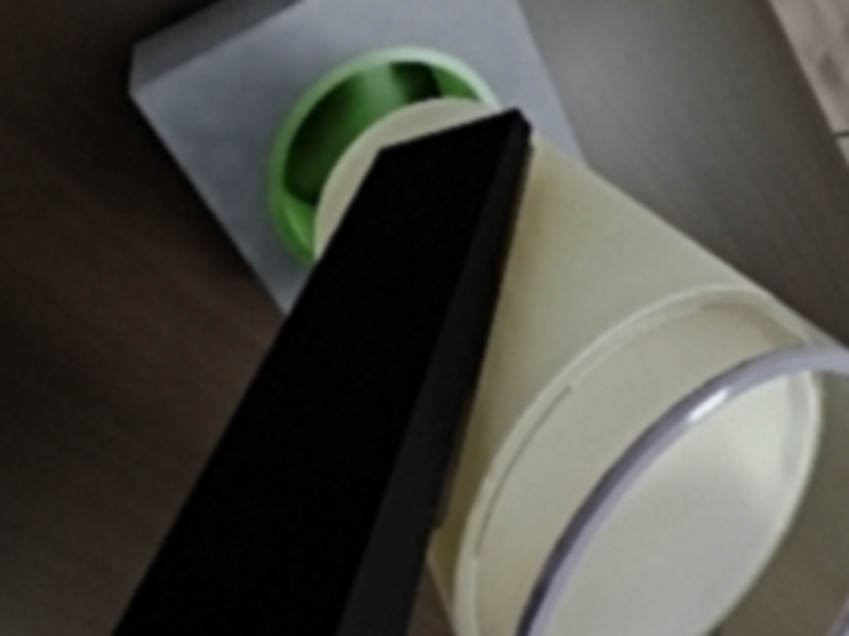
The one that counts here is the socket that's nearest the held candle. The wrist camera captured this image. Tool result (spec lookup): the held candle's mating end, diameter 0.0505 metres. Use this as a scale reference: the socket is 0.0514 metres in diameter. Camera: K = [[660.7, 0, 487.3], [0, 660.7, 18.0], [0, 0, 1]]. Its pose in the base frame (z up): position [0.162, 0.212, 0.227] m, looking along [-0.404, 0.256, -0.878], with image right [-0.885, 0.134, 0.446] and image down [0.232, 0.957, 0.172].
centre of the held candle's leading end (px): x=433, y=210
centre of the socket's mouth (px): x=397, y=168
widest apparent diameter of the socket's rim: 229 px
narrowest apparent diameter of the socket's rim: 193 px
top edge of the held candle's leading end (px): x=432, y=96
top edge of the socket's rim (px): x=394, y=61
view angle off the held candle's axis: 34°
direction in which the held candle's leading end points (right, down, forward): [-0.43, -0.19, 0.89]
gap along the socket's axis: 19.0 mm
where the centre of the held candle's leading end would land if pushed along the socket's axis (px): x=403, y=175
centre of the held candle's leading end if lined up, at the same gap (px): x=427, y=203

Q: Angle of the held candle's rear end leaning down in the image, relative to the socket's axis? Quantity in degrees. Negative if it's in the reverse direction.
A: 1

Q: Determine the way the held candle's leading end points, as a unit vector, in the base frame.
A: [-0.02, -0.01, -1.00]

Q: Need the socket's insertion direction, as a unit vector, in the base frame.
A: [0.00, 0.00, -1.00]

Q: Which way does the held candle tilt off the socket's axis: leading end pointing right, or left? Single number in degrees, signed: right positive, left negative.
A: 1

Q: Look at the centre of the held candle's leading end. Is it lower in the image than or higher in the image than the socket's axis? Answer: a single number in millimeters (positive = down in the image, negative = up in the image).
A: 1.9

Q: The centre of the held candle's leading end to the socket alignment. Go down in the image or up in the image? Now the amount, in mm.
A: 1.9 mm up

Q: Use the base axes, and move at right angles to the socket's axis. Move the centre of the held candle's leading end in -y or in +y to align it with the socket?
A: -y
